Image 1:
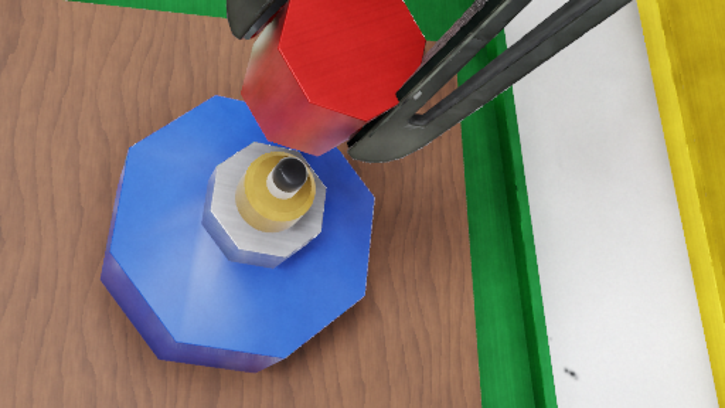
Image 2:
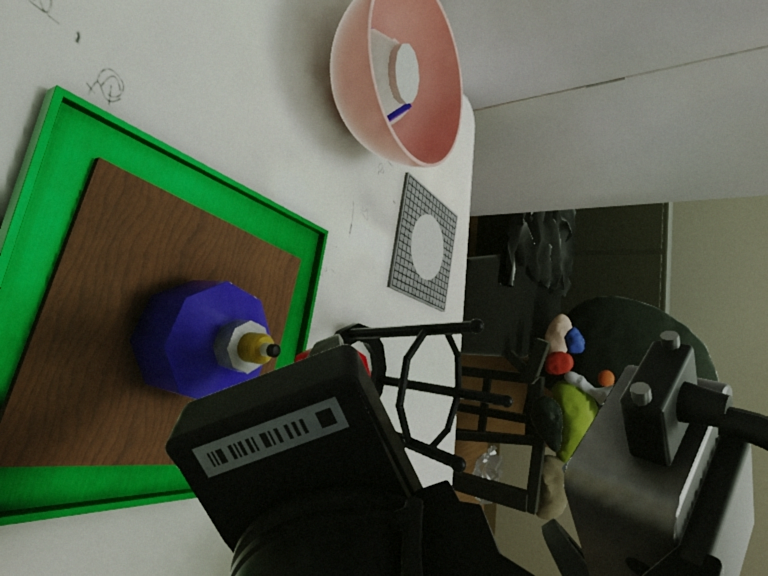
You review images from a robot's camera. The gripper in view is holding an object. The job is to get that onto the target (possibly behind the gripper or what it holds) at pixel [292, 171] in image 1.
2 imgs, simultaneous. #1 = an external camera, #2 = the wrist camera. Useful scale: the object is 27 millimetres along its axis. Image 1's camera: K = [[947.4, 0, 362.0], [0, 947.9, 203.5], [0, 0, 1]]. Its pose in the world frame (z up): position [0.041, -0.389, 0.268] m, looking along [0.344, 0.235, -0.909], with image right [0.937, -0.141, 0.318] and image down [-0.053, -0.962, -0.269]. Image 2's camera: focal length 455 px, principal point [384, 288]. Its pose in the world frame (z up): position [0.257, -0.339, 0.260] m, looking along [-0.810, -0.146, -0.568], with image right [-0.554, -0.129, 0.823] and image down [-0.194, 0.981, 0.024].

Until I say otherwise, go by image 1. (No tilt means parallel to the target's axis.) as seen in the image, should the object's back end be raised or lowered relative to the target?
it should be raised.
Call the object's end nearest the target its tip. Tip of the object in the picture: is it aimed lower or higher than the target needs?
higher
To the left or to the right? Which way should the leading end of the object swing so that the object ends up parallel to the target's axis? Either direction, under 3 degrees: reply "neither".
neither
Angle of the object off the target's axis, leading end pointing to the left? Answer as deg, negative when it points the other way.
+1
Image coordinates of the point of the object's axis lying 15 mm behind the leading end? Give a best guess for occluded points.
[331, 65]
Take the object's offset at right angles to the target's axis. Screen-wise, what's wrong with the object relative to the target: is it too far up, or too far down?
It's too far up on the screen.
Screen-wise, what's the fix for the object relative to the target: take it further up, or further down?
Take it further down on the screen.
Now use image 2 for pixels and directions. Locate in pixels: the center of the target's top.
[277, 351]
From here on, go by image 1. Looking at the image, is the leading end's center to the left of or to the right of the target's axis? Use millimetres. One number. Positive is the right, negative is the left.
-3
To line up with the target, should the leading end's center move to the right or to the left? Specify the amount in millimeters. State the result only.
3 mm right
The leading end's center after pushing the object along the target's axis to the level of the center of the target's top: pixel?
[279, 129]
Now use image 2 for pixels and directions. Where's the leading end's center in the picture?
[308, 375]
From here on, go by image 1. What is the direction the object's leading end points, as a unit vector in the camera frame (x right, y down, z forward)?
[-0.34, 0.16, 0.93]
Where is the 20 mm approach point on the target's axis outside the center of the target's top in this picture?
[319, 139]
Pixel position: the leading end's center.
[307, 89]
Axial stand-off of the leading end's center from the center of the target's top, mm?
22 mm
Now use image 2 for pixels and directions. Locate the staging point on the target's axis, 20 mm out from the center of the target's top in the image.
[305, 355]
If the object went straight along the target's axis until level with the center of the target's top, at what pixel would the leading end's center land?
[276, 369]
